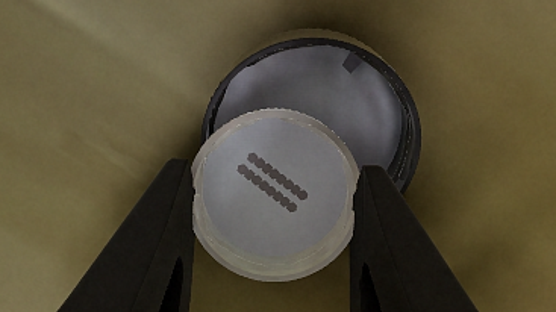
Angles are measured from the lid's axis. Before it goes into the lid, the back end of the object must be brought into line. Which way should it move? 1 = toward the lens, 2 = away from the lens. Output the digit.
2
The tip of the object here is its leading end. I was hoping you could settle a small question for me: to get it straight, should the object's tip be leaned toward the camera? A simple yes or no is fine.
Yes
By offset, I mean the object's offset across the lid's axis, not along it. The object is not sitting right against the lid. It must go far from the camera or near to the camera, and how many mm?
Near to the camera, by 5.4 mm.
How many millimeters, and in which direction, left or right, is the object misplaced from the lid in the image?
6.9 mm, left
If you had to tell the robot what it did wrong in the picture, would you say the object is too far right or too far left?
I'd say it's too far left.
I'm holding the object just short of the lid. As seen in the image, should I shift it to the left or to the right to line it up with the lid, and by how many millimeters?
To the right, 6.9 mm
